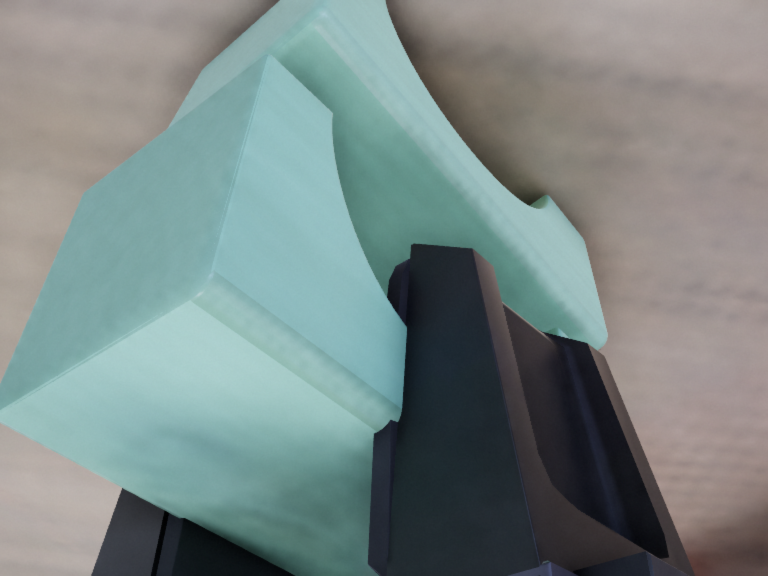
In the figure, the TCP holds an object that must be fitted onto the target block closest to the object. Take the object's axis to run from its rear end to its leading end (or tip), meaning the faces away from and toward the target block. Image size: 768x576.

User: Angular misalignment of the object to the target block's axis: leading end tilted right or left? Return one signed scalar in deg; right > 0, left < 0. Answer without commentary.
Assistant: 1
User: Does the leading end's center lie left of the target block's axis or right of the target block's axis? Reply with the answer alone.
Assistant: Left
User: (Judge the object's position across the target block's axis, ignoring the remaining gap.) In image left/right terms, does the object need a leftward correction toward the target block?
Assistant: No
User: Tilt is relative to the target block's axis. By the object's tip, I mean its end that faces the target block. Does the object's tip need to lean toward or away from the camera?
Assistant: It needs to lean away from the camera.
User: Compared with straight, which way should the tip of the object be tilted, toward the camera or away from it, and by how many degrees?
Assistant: Away from the camera, 14°
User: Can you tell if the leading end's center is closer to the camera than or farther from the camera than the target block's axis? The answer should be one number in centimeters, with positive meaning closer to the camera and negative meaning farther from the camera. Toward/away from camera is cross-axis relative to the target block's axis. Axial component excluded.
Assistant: 0.24
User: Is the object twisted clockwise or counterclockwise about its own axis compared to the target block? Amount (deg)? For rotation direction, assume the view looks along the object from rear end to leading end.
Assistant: 0 degrees
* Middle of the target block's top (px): x=394, y=257
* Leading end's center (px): x=364, y=287
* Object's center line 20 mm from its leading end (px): x=347, y=427
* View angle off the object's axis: 48 degrees
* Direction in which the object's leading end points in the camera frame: [0.07, -0.74, 0.67]
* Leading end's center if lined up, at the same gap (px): x=391, y=306
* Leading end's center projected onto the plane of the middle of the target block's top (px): x=369, y=238
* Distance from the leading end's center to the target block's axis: 0.42 cm
